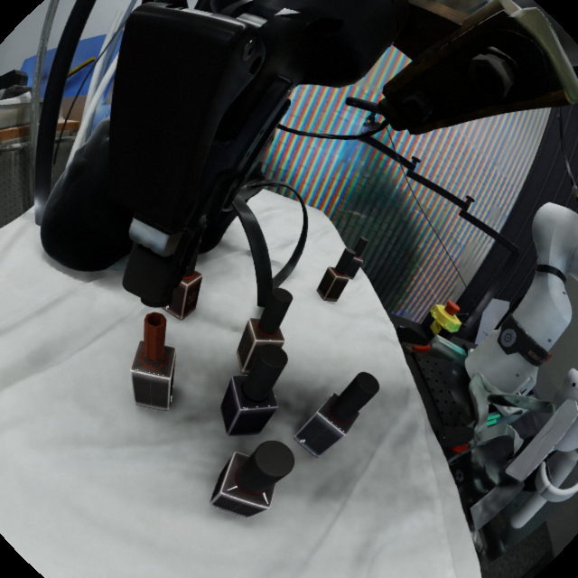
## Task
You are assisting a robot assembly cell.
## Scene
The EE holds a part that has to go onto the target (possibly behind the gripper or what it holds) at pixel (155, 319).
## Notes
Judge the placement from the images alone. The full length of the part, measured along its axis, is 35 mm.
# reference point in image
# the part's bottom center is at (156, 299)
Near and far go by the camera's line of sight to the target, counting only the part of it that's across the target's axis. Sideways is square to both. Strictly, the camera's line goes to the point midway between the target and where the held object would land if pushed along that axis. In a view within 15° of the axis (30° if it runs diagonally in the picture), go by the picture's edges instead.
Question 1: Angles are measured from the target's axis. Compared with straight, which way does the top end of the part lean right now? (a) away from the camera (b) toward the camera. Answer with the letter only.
a
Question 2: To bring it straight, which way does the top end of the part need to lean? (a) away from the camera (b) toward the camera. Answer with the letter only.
b
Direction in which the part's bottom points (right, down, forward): [-0.22, 0.91, 0.35]
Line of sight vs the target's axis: 47°
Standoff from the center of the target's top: 16 mm
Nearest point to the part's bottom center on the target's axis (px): (157, 296)
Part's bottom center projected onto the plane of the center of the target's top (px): (155, 323)
